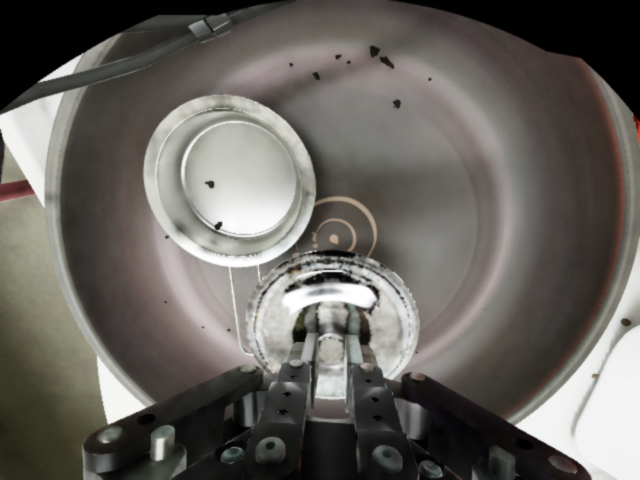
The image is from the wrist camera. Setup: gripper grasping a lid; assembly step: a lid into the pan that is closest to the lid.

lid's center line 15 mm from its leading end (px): (330, 346)
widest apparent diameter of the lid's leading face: 173 px
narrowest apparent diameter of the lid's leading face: 148 px
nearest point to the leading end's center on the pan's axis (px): (332, 277)
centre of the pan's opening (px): (332, 274)
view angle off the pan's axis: 25°
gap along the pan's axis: 3.5 mm
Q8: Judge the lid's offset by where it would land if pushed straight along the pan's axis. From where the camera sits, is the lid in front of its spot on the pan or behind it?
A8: behind
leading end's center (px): (331, 329)
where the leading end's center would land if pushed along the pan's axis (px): (331, 326)
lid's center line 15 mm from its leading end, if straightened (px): (331, 346)
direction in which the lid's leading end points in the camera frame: [0.04, -0.33, 0.94]
